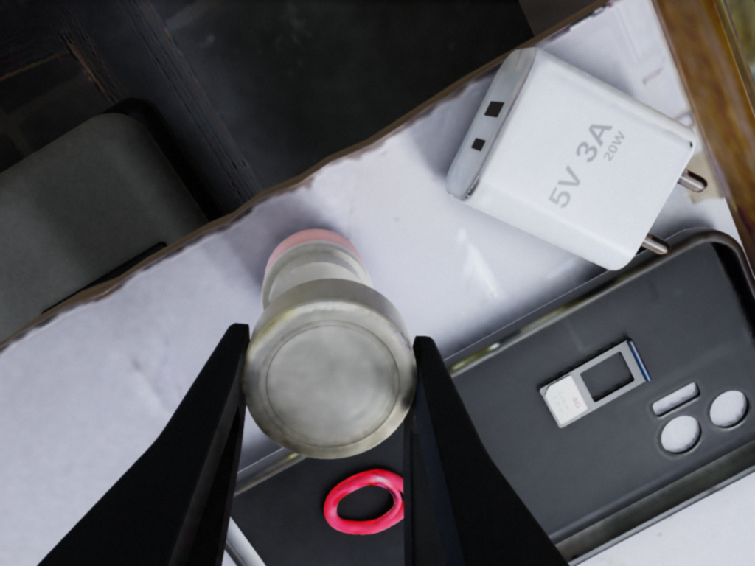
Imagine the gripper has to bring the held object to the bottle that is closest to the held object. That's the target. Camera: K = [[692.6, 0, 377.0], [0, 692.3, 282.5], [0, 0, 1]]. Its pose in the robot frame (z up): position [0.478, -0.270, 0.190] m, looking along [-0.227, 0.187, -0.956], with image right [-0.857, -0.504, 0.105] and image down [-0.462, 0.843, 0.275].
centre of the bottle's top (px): [319, 313]
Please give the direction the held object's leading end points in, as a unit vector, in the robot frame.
[-0.02, -0.10, -0.99]
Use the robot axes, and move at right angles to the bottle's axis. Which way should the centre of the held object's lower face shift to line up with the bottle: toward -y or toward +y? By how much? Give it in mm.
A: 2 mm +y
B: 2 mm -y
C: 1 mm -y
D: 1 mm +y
A
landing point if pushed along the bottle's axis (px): [325, 309]
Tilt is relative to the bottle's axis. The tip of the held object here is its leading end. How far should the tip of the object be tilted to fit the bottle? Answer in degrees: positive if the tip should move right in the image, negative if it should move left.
-4°
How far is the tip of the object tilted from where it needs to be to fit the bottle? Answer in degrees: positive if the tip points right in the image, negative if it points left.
+4°
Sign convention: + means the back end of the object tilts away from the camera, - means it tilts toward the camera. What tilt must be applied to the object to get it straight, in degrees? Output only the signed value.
-4
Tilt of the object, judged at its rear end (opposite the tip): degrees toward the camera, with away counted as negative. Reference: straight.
-4°
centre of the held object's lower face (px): [330, 355]
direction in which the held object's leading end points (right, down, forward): [-0.04, -0.35, 0.94]
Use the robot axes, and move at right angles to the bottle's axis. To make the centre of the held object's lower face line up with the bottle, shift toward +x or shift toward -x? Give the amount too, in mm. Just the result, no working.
1 mm +x
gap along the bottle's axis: 29 mm
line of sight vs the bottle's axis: 18°
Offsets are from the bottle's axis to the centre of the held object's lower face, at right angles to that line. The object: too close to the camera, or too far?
Too close
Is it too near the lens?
Yes
